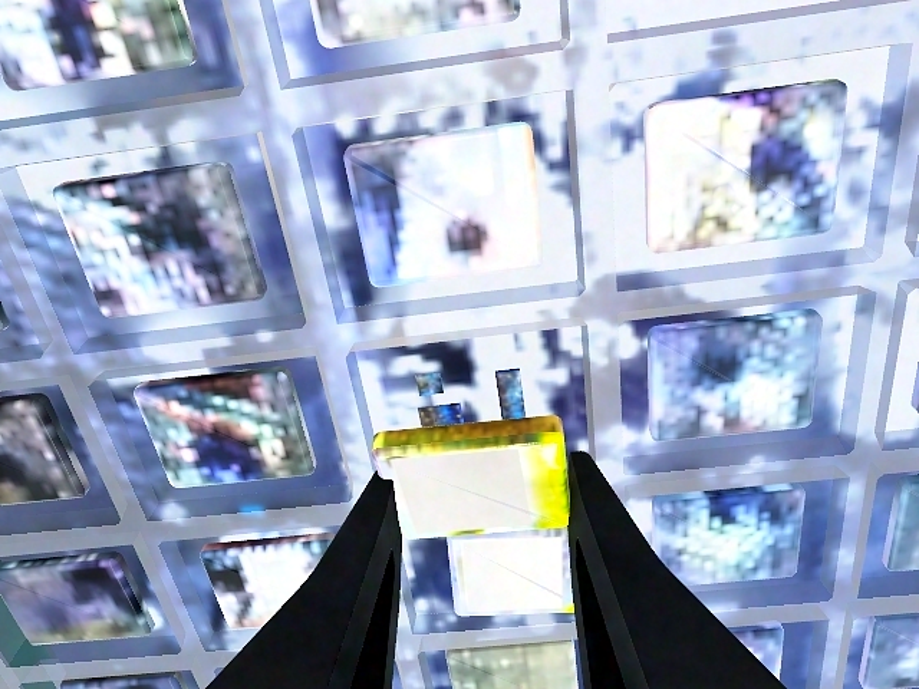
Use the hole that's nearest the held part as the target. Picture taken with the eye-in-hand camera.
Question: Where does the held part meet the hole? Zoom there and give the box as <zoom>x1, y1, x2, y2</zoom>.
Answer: <zoom>280, 160, 720, 600</zoom>
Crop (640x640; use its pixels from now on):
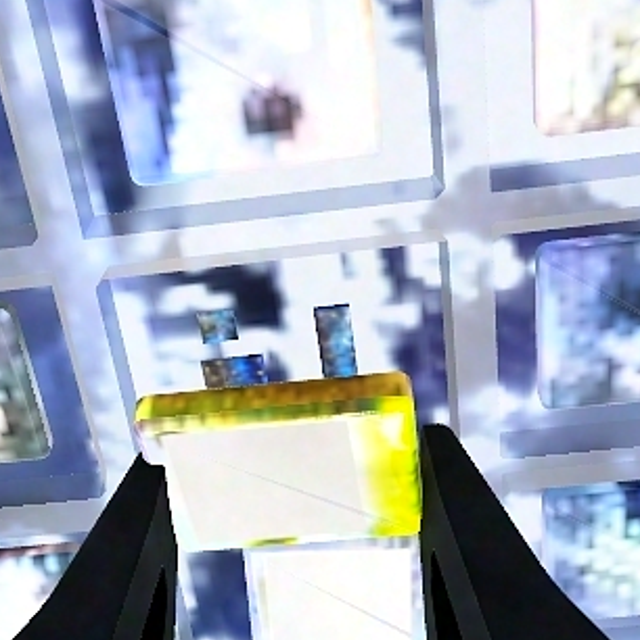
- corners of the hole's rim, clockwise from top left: (92, 280), (448, 240), (462, 463), (144, 494)
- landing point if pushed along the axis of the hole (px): (285, 375)
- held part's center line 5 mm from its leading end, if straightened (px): (285, 475)
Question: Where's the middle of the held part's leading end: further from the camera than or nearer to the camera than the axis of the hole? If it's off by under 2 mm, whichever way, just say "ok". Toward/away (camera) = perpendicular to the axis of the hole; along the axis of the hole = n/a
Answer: ok
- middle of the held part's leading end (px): (285, 449)
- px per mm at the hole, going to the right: 7.3
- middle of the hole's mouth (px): (285, 376)
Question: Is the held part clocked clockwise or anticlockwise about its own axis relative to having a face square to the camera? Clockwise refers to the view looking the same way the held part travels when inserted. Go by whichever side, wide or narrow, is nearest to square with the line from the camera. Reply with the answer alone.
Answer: anticlockwise
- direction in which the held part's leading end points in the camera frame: [0.02, -0.66, 0.75]
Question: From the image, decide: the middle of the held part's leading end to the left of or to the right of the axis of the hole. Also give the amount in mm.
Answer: 0.1 mm left
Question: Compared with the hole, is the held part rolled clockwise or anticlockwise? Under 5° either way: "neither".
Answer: neither
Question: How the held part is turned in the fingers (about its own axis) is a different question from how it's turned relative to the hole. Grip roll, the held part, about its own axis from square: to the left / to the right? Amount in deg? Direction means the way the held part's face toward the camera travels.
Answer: 7° left
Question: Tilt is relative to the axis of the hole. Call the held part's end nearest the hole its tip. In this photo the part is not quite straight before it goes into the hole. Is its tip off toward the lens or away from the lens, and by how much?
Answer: Toward the lens, 13°
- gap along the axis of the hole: 16.5 mm
